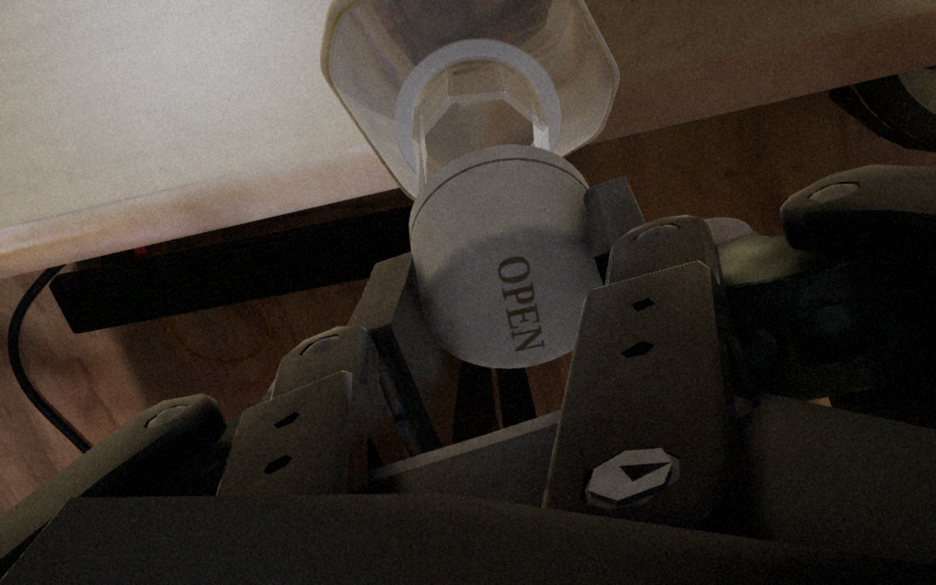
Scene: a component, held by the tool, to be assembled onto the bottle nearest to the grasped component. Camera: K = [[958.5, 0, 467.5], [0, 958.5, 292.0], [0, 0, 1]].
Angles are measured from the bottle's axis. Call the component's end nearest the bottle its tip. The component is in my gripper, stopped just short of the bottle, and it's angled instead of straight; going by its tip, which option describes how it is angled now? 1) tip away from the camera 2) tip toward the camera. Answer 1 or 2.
2
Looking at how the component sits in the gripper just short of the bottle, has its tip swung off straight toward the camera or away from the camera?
Its tip has swung 14° toward the camera.
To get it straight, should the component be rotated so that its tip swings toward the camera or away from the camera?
Away from the camera
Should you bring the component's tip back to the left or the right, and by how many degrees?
The right, 3°
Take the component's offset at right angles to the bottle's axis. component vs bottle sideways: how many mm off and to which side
1.9 mm, right
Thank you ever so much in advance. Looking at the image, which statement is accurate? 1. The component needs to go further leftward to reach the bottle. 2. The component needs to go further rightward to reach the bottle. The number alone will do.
1
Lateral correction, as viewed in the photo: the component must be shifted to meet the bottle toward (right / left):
Left
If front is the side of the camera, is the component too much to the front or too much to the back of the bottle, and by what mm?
Too much to the back, 5.4 mm.
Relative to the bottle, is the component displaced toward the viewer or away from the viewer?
Away from the viewer
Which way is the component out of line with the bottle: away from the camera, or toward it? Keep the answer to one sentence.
It is out of line away from the camera.
